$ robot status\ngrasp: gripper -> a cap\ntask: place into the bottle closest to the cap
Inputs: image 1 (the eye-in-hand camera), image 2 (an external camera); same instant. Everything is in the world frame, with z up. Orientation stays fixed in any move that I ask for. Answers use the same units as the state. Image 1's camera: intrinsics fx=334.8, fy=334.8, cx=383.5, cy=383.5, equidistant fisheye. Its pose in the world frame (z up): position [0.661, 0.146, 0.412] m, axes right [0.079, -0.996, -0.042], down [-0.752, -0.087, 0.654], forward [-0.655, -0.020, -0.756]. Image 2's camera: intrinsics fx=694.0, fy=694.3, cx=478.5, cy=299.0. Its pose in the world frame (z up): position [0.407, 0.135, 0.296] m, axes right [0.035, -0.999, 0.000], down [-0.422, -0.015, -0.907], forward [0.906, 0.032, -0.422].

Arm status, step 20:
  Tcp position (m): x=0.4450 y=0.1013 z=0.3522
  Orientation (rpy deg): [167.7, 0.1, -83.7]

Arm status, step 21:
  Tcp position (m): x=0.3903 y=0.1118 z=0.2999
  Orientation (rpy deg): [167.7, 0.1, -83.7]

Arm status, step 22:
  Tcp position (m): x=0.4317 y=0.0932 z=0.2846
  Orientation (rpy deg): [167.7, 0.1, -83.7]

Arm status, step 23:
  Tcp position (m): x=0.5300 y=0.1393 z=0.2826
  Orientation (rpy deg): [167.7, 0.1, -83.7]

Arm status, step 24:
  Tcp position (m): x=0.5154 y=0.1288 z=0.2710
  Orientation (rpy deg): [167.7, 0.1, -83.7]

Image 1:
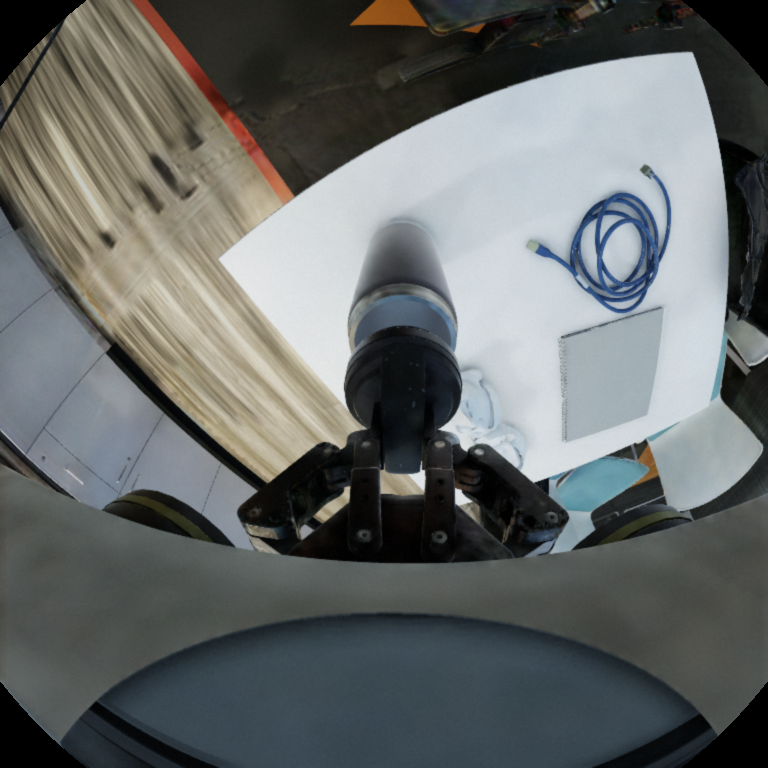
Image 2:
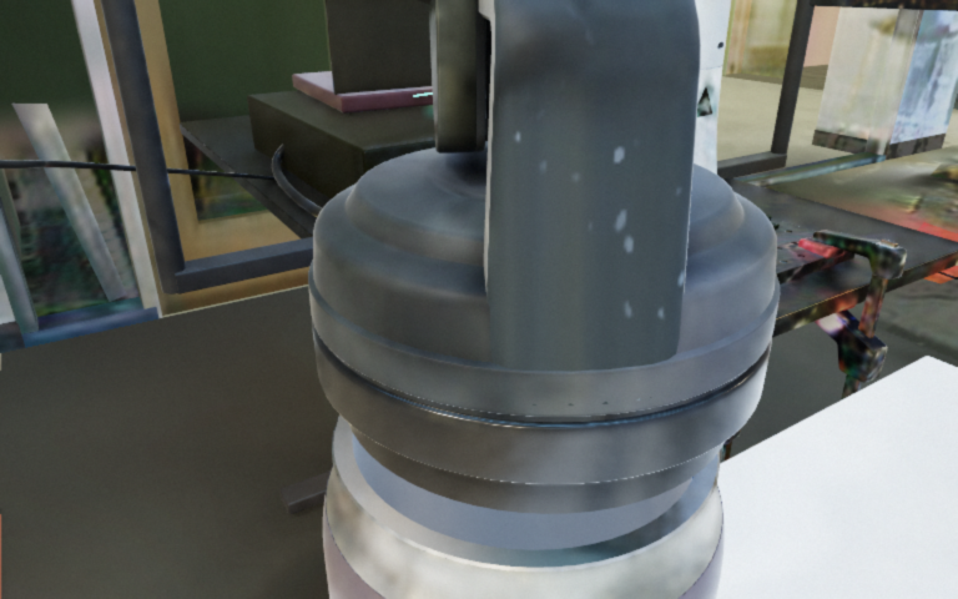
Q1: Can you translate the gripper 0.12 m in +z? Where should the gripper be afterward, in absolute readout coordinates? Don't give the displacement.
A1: x=0.5154 y=0.1288 z=0.3910
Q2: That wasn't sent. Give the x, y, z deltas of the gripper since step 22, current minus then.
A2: x=0.0837 y=0.0356 z=-0.0136
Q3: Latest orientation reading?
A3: [167.7, 0.1, -83.7]
